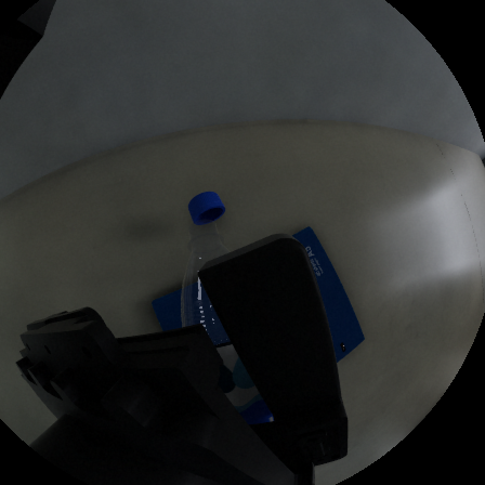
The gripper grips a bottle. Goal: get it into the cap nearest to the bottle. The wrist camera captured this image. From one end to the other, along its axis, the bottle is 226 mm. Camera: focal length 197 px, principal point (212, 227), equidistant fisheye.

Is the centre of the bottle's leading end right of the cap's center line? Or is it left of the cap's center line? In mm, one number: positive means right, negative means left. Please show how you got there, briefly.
Leading end at (202, 227), cap at (209, 215)
Gap along the axis ≈ 7.2 mm
Pushed straight in, it lands at (199, 221)
Its miss has a component of 11.6 px left
Scale that way ≈ 1.11 px/mm
Offset = 11.6 / 1.11 = 10.5 mm
So: -10.5

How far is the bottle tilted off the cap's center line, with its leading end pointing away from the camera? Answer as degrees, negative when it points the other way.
13

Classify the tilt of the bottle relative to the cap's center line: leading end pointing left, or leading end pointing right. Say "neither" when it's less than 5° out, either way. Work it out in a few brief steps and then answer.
Leading end at (202, 227)
50 mm back along its center line: (215, 280)
If it were straight, that would be at (225, 279)
The difference has a component of 8.5 px left
At about 1.25 px/mm, that's 8.5 / 1.25 = 6.8 mm
Its back end leans asin(6.8 / 50) = 8° that way, so its leading end points right
So: right

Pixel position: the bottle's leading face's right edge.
(215, 223)

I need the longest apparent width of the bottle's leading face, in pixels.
28 px

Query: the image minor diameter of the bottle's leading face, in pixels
16 px

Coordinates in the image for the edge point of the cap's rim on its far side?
(211, 221)

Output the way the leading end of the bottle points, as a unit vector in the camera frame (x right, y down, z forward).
[-0.22, -0.81, 0.55]

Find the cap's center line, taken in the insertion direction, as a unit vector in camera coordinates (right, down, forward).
[-0.39, -0.85, 0.35]

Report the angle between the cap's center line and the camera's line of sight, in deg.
66°

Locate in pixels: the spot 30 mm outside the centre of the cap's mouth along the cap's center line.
(223, 245)
